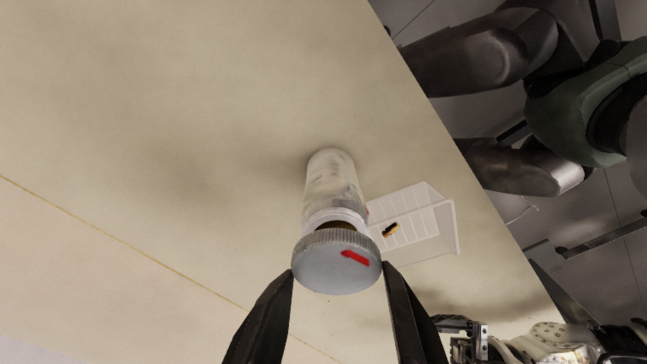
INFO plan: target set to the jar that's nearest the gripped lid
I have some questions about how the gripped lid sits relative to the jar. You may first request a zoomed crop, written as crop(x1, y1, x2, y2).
crop(260, 170, 420, 330)
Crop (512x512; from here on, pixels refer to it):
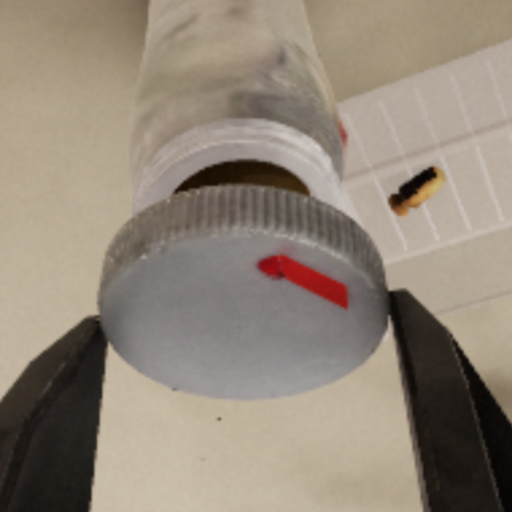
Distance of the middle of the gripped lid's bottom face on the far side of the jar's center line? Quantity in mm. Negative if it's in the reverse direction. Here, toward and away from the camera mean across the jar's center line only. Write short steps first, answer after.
Leading end at [241, 280], jar at [238, 224]
Gap along the axis ≈ 19.8 mm
Pushed straight on, it lands at [237, 204]
Its miss has a component of 19.9 px nearer to the camera
Scale that way ≈ 3.59 px/mm
Offset = 19.9 / 3.59 = 5.5 mm
Answer: -5.5
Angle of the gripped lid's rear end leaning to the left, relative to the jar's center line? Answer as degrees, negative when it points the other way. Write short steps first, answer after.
Leading end at [241, 280]
10 mm back along its center line: [242, 331]
If it were straight, that would be at [244, 327]
The difference has a component of 2.8 px to the left
At about 5.9 px/mm, that's 2.8 / 5.9 = 0.5 mm
Its rear end leans asin(0.5 / 10) = 3° that way, so its leading end points to the right
Answer: +3
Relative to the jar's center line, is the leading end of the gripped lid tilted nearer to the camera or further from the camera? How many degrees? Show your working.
If it were straight, the gripped lid would be seen about 49° from end-on
It's seen about 54° from end-on
Its rear end leans 54 - 49 = 5° further from the camera, so its leading end points nearer to the camera
Answer: nearer, 5 degrees
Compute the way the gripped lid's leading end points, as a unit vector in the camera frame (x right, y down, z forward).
[0.04, -0.57, 0.82]
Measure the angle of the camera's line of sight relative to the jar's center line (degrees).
44 degrees
